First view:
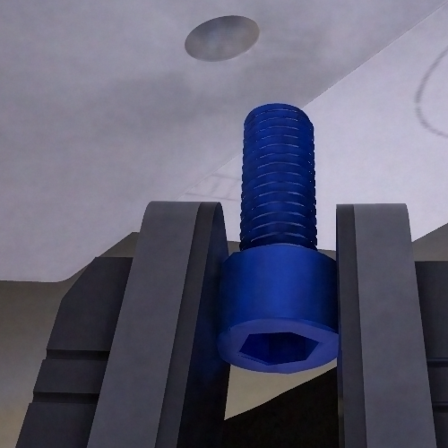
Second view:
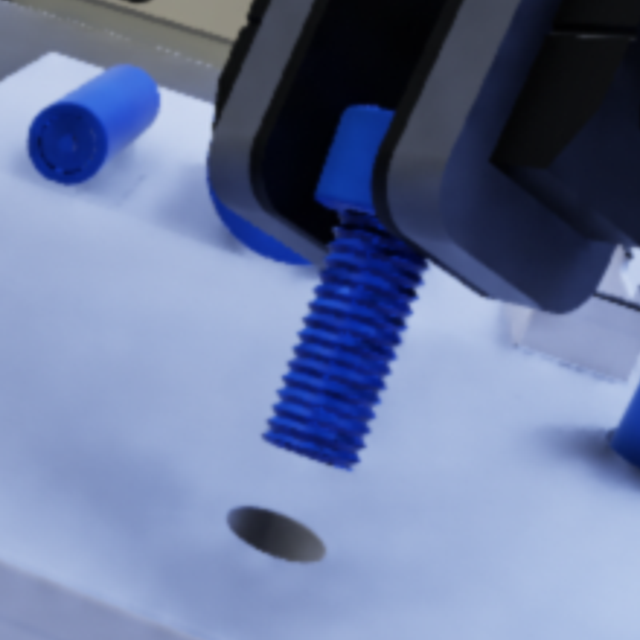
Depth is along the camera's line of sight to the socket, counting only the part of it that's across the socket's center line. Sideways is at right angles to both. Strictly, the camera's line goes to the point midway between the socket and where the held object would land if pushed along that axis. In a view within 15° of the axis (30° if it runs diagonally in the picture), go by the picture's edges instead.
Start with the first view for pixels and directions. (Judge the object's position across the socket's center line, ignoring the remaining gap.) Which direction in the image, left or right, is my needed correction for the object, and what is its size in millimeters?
Left, 3.7 mm
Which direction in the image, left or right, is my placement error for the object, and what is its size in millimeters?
Right, 3.7 mm
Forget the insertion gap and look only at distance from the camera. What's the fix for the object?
Move it toward the camera.
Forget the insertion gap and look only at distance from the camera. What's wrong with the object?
Too far from the camera.
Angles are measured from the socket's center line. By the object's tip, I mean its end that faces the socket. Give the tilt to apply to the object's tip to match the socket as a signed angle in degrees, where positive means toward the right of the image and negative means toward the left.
-12°
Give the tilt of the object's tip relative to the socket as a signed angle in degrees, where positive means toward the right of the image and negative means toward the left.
+12°
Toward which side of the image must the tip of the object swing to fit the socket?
Left
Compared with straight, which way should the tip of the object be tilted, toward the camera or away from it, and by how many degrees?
Toward the camera, 14°
